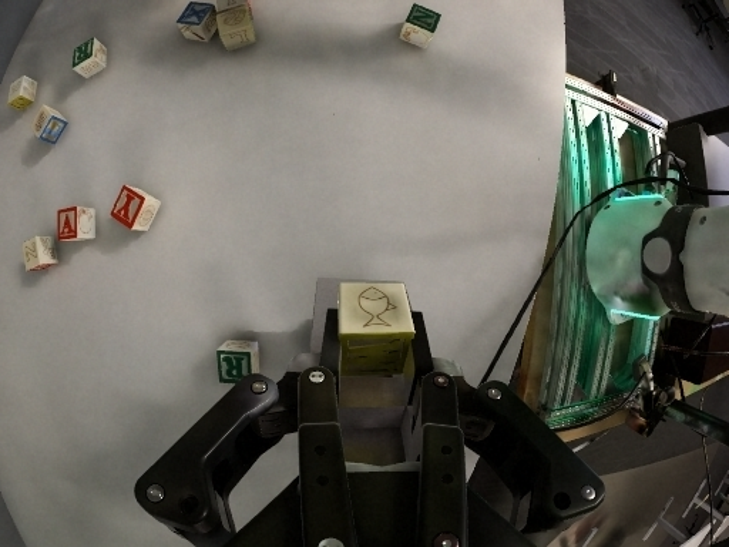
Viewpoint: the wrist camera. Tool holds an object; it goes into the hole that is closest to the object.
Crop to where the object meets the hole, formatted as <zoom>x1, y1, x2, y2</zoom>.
<zoom>290, 300, 460, 470</zoom>
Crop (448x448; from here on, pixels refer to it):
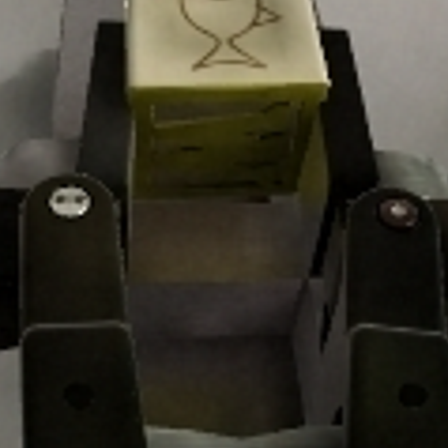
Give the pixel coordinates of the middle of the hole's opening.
(204, 142)
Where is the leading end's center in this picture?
(208, 130)
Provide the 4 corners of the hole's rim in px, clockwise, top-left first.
(123, 85), (273, 90), (295, 205), (122, 202)
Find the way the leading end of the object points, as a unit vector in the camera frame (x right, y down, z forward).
[-0.08, 0.78, 0.62]
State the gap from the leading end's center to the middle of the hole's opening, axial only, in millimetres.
11.8 mm
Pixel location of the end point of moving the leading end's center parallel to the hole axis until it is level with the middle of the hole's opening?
(201, 174)
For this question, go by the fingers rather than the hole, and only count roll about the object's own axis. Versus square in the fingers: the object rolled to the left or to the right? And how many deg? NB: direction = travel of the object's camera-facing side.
right, 4 deg
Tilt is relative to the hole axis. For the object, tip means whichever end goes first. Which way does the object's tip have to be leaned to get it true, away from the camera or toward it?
Toward
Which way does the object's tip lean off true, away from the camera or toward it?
Away
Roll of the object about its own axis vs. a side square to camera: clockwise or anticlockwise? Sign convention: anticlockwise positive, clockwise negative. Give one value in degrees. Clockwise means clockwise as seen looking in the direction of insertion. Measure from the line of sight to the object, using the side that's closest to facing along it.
10
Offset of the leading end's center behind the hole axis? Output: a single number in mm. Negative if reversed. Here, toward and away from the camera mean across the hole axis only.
-8.8
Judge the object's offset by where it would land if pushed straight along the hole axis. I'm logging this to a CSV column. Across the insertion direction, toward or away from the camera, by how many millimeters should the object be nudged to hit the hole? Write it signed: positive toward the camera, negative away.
-8.8
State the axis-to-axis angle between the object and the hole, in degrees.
8 deg
